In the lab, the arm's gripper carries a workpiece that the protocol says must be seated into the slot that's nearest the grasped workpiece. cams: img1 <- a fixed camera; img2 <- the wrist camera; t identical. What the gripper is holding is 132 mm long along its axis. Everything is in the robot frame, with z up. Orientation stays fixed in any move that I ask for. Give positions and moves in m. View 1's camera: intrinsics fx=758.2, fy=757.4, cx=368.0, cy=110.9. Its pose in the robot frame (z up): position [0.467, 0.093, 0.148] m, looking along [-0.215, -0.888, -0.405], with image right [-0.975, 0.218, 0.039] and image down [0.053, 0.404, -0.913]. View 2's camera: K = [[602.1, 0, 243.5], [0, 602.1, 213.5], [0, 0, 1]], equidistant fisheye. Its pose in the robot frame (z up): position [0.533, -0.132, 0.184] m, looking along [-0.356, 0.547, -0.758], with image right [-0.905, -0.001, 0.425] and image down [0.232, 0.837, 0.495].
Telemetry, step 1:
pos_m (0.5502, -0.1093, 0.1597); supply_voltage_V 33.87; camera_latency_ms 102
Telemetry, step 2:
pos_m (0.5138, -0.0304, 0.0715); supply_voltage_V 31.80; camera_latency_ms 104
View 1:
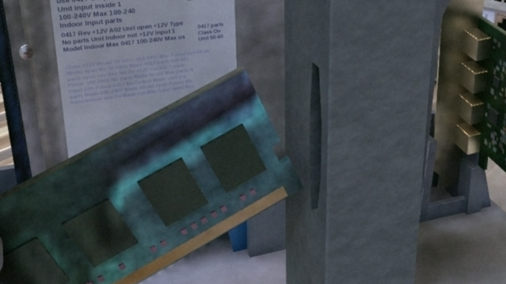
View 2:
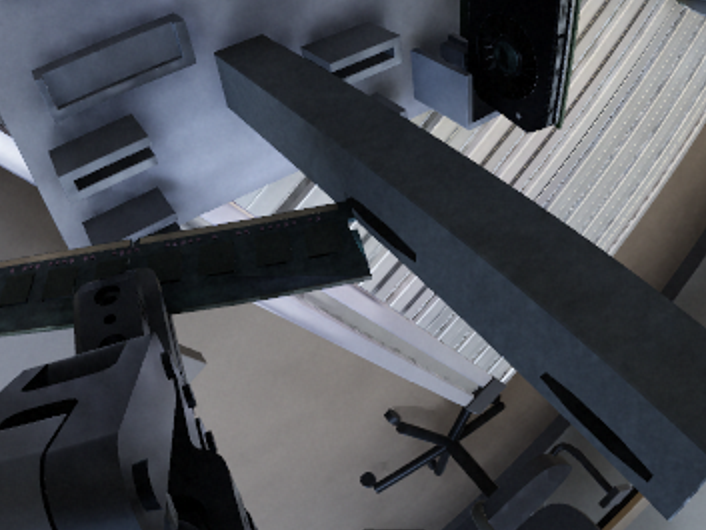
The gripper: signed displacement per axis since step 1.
(-0.0364, 0.0789, -0.0882)

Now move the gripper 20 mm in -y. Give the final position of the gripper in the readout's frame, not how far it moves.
(0.5138, -0.0504, 0.0715)

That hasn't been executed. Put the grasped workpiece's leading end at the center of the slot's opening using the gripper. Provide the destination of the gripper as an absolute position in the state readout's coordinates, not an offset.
(0.5057, -0.0297, 0.0683)
